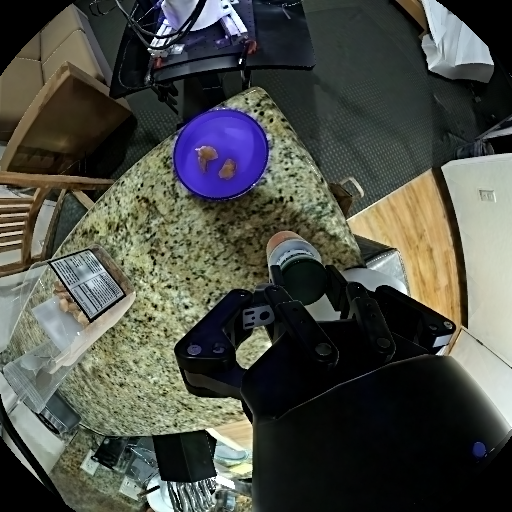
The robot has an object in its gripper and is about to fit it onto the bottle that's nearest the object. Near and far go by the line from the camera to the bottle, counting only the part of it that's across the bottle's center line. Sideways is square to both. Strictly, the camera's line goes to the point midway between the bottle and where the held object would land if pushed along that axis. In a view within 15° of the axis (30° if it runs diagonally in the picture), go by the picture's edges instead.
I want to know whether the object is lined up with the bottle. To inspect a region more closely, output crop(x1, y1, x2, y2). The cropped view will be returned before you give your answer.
crop(240, 220, 340, 320)
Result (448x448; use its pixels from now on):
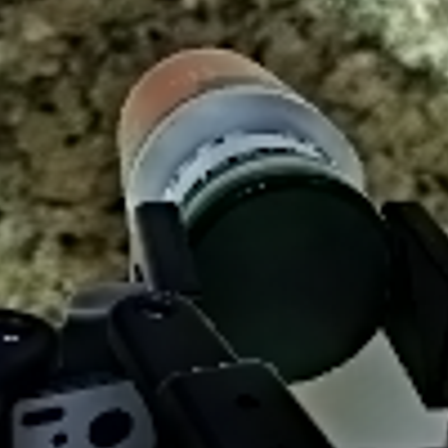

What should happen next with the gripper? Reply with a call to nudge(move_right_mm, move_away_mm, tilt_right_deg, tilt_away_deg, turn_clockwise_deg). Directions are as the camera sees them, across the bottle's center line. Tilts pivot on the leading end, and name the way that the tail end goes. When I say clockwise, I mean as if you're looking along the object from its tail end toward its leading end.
nudge(0.1, 0.3, 2, -4, 0)
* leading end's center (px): [273, 255]
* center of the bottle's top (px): [268, 246]
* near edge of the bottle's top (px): [220, 160]
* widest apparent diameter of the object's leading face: 219 px
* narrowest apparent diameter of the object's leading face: 196 px
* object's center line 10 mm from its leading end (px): [284, 279]
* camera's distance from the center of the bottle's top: 18.1 cm
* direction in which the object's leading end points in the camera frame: [0.01, -0.30, 0.95]
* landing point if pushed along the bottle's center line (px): [267, 245]
